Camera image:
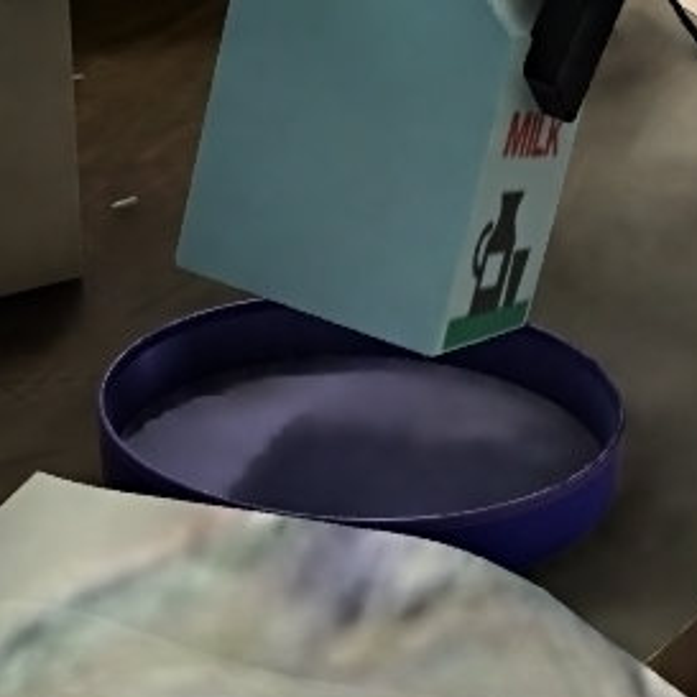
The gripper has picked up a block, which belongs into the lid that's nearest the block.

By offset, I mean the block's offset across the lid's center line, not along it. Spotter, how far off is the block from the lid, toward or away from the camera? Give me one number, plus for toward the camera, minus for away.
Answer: -4.1 mm
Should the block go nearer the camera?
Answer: Yes
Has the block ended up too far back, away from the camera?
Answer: Yes
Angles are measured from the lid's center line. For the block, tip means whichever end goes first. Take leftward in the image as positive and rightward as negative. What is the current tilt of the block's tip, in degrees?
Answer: 14°
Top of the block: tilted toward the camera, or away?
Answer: Away
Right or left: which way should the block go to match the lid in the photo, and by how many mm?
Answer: Right, 1.8 mm
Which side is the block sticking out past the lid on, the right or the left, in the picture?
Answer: left
